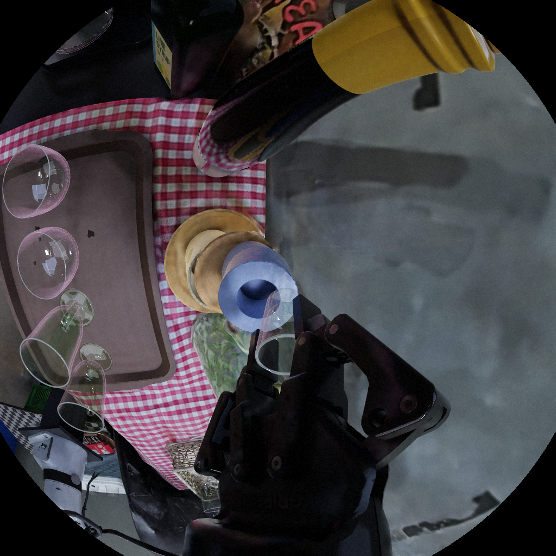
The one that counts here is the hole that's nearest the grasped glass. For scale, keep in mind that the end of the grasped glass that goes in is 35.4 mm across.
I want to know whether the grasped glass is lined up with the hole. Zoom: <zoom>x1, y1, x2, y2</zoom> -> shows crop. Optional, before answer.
<zoom>220, 220, 380, 380</zoom>
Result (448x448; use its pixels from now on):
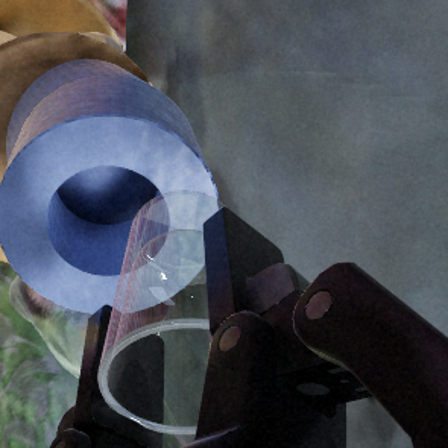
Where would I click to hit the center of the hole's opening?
(107, 223)
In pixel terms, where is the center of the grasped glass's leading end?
(183, 231)
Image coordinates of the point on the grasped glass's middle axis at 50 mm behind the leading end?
(186, 364)
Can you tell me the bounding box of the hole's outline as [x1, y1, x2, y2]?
[45, 165, 169, 276]
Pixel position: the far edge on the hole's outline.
(116, 275)
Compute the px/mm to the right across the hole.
3.4
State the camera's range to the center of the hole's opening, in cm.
17.8 cm
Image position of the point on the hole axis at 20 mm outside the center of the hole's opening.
(108, 258)
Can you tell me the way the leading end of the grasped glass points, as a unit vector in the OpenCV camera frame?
[0.01, -0.50, 0.87]
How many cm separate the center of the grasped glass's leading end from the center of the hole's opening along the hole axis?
0.52 cm
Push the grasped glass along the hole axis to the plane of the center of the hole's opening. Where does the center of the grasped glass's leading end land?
(181, 223)
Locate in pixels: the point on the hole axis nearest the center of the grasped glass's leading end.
(107, 231)
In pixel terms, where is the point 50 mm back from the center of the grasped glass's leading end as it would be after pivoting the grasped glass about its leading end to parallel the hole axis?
(211, 340)
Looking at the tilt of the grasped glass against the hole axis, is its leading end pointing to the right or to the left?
Right
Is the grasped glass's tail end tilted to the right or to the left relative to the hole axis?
Left
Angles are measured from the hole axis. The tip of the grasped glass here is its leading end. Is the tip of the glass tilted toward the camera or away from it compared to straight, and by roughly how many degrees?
Toward the camera, 7°
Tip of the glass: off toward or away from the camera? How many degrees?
Toward, 7°
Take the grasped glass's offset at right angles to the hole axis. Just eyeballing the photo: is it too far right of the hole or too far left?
It's too far right.
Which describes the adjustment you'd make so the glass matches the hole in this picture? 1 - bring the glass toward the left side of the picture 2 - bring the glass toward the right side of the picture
1
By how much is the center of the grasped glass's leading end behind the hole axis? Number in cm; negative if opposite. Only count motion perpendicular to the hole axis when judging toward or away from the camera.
0.33
